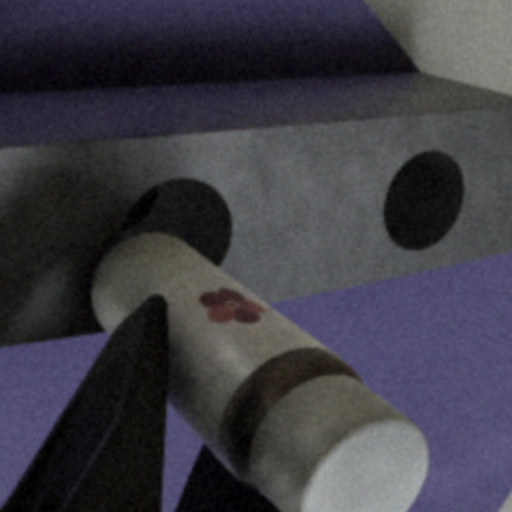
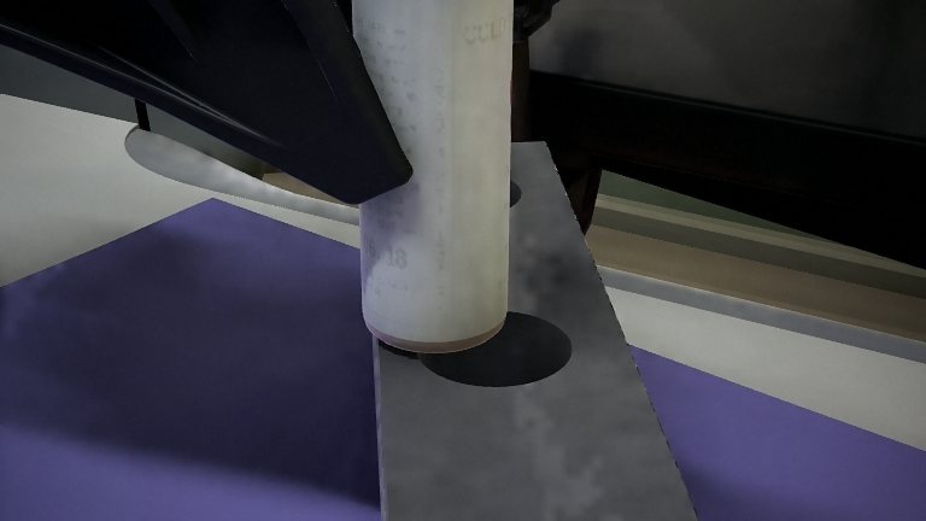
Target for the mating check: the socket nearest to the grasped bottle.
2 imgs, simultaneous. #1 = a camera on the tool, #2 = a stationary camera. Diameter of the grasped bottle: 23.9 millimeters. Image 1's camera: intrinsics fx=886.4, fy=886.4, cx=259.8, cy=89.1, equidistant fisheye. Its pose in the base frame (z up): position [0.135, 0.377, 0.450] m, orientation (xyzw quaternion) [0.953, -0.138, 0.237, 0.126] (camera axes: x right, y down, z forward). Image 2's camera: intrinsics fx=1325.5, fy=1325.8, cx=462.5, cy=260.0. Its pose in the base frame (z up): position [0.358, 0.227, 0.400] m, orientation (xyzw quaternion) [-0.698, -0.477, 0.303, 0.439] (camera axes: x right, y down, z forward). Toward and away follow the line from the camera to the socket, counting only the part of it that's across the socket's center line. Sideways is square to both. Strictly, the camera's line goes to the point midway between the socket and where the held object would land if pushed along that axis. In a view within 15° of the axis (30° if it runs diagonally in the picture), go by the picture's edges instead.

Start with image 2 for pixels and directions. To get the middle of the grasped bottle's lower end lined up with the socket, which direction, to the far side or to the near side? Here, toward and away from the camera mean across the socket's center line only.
near side

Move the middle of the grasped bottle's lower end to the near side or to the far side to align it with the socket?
near side

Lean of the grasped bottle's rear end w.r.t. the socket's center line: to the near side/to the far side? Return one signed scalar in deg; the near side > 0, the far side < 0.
0
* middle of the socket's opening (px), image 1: (177, 237)
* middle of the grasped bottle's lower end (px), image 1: (143, 284)
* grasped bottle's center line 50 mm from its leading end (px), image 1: (265, 397)
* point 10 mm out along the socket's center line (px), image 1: (198, 253)
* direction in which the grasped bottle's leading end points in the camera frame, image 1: [-0.49, -0.17, 0.86]
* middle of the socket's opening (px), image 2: (494, 346)
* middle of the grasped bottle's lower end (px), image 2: (435, 322)
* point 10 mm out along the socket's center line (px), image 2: (494, 291)
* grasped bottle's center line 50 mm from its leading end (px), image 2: (433, 26)
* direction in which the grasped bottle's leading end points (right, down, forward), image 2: [0.00, 0.90, 0.43]
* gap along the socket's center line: 0.7 mm
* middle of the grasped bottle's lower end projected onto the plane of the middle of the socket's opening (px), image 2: (435, 326)
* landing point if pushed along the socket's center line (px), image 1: (142, 283)
